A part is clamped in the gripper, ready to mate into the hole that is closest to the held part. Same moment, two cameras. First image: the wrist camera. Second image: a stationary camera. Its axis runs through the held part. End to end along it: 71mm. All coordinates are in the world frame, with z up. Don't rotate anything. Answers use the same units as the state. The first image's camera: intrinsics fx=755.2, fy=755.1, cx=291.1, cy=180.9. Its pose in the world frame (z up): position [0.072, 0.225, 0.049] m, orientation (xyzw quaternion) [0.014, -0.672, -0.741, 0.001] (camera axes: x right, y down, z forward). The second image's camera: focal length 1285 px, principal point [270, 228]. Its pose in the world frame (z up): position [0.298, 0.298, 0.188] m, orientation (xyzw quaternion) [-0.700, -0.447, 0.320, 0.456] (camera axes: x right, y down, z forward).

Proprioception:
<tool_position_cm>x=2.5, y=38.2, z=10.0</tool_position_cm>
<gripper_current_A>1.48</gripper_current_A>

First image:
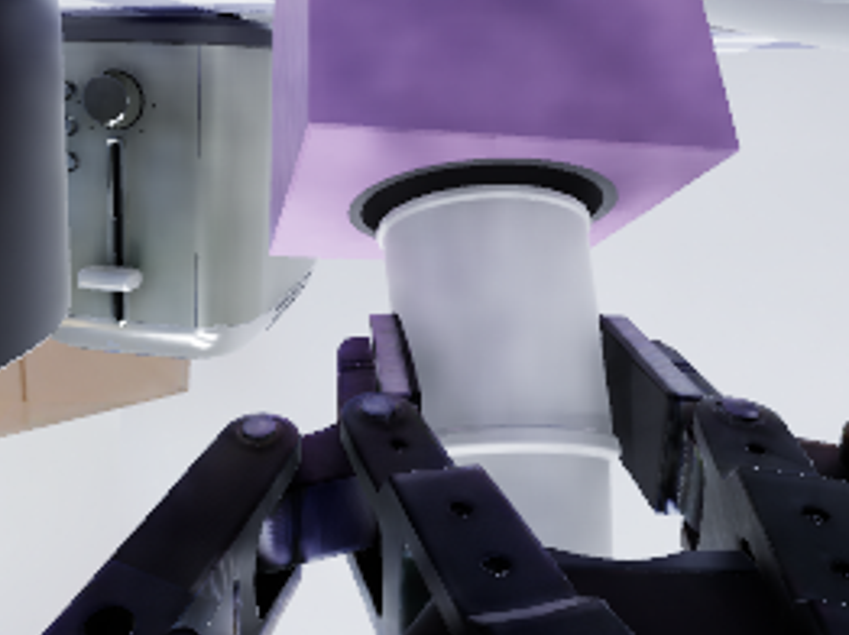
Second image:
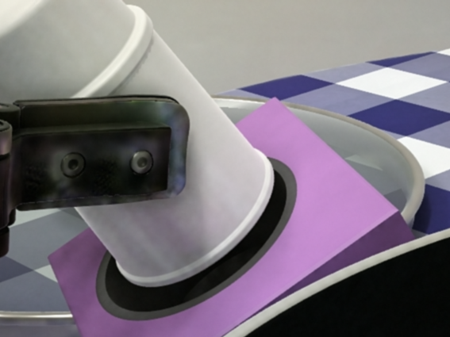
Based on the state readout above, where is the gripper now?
x=2.5, y=38.2, z=10.0
